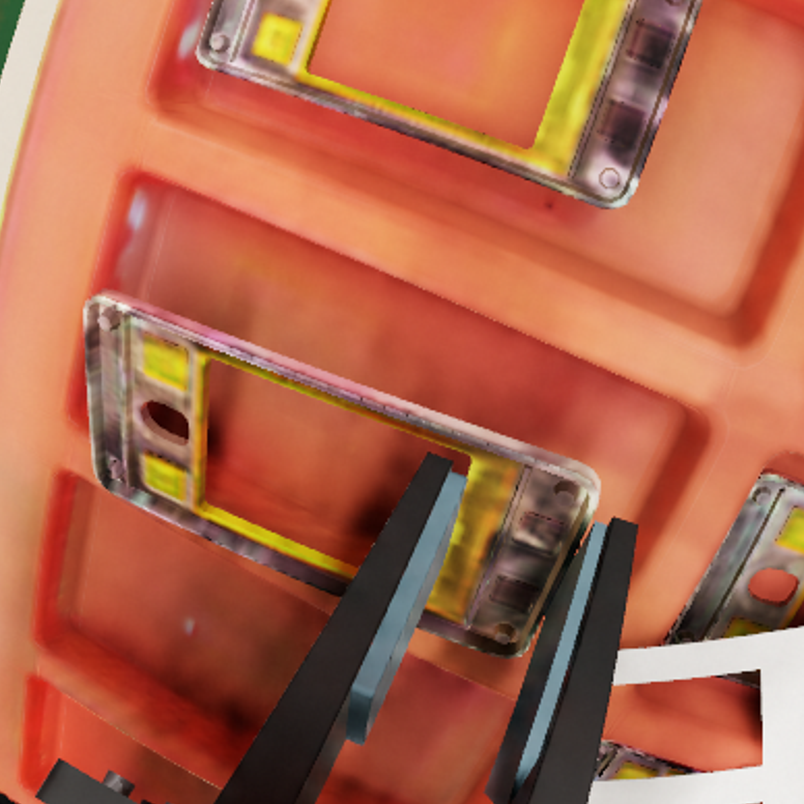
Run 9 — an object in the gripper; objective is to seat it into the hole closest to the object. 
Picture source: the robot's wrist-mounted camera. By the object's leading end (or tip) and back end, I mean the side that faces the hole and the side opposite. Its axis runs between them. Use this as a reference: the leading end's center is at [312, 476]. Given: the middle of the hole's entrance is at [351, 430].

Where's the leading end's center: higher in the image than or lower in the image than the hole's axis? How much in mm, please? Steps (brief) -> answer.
Leading end at [312, 476], hole at [351, 430]
Gap along the axis ≈ 15.1 mm
Pushed straight in, it lands at [340, 447]
Its miss has a component of 19.0 px down in the image
Scale that way ≈ 4.74 px/mm
Offset = 19.0 / 4.74 = 4.0 mm
=> Lower, 4.0 mm
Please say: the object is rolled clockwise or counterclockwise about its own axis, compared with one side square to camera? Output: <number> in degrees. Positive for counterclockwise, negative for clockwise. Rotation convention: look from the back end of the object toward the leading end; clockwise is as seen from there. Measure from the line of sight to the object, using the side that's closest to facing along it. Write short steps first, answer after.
Across its leading end, its midline runs from [100, 384] to [564, 568]
Square to the camera, that would run from [108, 323] to [525, 617]
So it's rolled about 19° counterclockwise
=> 19
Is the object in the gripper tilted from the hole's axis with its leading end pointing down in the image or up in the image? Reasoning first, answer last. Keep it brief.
Leading end at [312, 476]
10 mm back along its center line: [288, 509]
If it were straight, that would be at [291, 497]
The difference has a component of 13.9 px down in the image
At about 5.26 px/mm, that's 13.9 / 5.26 = 2.6 mm
Its back end leans asin(2.6 / 10) = 15° that way, so its leading end points up in the image
=> Up
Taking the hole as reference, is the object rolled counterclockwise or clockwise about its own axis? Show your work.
Across its leading end, its midline runs from [100, 384] to [564, 568]
Matched to the hole, that would run from [100, 366] to [555, 584]
So it's rolled about 5° counterclockwise
=> Counterclockwise
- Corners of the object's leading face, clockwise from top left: [97, 278], [611, 466], [524, 648], [106, 472]
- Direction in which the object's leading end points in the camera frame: [0.33, -0.41, 0.85]
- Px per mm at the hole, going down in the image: 4.8
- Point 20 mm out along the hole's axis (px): [315, 466]
